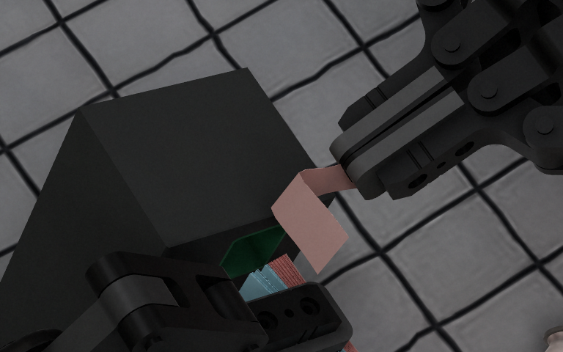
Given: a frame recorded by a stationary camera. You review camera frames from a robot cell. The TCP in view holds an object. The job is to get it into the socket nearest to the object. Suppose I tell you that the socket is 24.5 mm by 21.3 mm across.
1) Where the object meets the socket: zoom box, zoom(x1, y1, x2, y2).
zoom(180, 190, 340, 350)
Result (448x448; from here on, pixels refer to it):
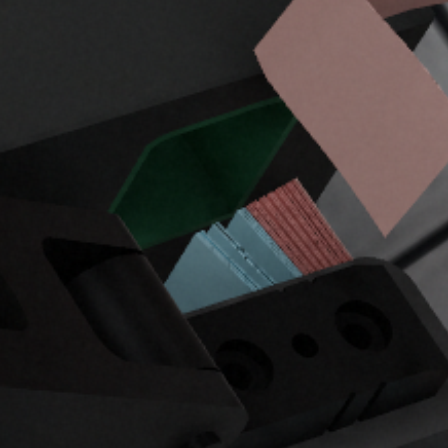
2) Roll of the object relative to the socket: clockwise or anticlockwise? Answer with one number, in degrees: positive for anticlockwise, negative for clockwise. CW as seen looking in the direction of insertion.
0.1
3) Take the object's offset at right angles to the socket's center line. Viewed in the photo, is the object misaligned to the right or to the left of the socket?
Left
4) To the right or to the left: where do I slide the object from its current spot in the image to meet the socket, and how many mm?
To the right, 2.2 mm
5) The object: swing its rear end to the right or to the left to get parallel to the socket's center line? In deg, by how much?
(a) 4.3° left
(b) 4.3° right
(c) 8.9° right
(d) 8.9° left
d
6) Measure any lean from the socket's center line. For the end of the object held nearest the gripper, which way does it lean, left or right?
right
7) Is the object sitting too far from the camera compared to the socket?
No
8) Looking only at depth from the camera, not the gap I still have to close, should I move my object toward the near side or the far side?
Toward the far side.
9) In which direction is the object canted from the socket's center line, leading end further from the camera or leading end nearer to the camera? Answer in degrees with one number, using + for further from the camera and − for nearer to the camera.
-6.7
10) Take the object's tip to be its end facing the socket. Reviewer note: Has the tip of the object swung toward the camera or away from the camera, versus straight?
The tip has swung 6.7° toward the camera.
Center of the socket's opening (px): x=194, y=180
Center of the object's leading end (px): x=215, y=248
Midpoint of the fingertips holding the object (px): x=337, y=424
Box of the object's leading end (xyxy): [140, 173, 291, 323]
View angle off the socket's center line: 68.7°
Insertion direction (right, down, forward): [-0.52, -0.76, 0.39]
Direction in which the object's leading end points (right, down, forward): [-0.66, -0.70, 0.27]
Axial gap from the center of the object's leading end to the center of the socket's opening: 10.3 mm
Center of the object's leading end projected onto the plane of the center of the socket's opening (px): x=167, y=175
